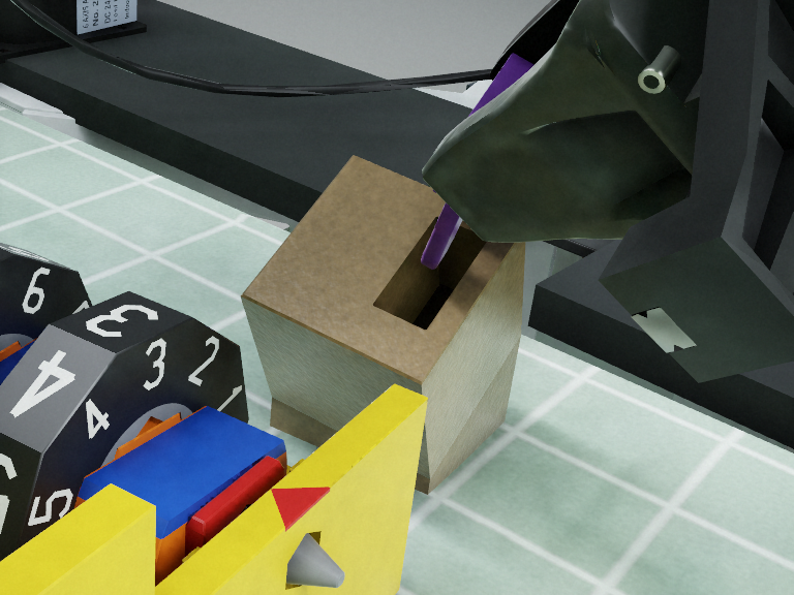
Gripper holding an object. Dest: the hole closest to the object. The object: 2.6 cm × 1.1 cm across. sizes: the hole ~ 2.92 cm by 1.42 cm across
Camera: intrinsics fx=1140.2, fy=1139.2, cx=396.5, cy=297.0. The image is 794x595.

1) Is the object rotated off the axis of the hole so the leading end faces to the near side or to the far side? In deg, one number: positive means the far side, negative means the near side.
4

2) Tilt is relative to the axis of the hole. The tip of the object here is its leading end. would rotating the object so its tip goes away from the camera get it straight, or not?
no

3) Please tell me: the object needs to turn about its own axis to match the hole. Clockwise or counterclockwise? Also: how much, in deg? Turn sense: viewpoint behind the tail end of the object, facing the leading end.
clockwise, 3°

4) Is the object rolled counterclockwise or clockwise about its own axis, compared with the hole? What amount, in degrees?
counterclockwise, 3°

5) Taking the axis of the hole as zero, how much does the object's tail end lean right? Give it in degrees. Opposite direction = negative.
16

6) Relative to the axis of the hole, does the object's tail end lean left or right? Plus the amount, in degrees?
right, 16°

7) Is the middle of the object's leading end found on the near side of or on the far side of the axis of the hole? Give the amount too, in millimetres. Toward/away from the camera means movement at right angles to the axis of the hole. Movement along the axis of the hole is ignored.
far side, 8.2 mm

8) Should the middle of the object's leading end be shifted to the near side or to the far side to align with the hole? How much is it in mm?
near side, 8.2 mm

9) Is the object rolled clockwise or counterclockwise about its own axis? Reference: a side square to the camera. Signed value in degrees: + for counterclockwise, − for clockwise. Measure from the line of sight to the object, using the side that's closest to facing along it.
-6

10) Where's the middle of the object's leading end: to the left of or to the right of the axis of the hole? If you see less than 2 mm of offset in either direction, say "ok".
right

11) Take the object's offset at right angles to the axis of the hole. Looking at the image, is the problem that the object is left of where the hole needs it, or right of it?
It's right of it.

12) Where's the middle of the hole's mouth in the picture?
(431, 271)

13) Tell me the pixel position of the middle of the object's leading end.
(448, 233)

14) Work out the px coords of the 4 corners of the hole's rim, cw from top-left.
(436, 215), (489, 238), (426, 330), (372, 305)

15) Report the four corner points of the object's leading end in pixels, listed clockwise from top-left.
(463, 195), (478, 203), (433, 273), (417, 264)

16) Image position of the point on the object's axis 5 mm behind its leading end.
(454, 221)

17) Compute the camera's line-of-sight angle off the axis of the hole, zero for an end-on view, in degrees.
36°

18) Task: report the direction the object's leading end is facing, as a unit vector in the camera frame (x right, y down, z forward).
[-0.22, 0.49, 0.84]

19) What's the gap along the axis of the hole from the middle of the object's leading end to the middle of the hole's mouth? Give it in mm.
3.3 mm

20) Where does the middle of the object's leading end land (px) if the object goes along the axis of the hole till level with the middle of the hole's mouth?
(449, 241)
